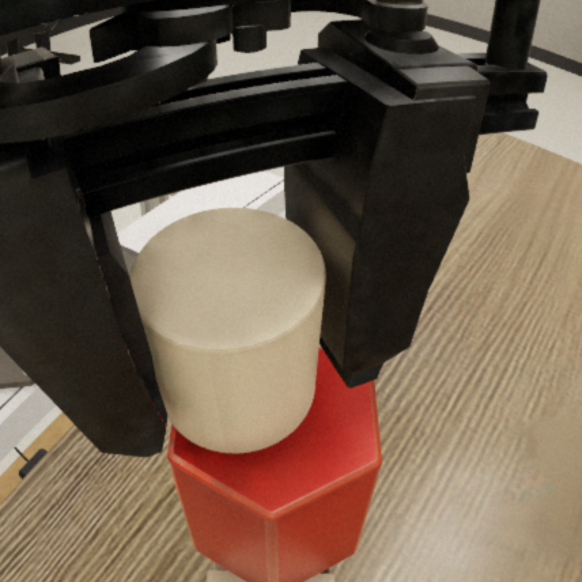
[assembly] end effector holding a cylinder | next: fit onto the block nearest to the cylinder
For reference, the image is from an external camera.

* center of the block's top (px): [274, 409]
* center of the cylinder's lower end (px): [237, 384]
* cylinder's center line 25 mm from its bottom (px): [228, 292]
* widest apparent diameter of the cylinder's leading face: 153 px
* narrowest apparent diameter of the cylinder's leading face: 130 px
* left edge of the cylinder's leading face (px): [161, 387]
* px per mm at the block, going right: 5.4
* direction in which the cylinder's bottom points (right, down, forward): [-0.16, 0.55, 0.82]
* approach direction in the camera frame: [-0.16, 0.65, 0.74]
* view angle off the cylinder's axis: 33°
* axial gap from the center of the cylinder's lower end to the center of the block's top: 2.9 mm
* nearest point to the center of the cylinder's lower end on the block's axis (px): [274, 399]
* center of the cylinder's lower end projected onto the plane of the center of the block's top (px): [238, 395]
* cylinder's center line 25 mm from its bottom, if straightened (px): [233, 277]
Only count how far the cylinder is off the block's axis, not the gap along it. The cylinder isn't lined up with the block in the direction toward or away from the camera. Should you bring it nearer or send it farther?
Nearer
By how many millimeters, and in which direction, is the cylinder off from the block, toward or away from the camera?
3.7 mm away from the camera
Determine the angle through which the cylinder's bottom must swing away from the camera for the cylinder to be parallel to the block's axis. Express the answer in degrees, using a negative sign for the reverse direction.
-7
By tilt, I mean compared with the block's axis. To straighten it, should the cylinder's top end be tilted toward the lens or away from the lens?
Away from the lens, 7 degrees.
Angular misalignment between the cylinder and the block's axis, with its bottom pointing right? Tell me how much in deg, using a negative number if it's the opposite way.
1
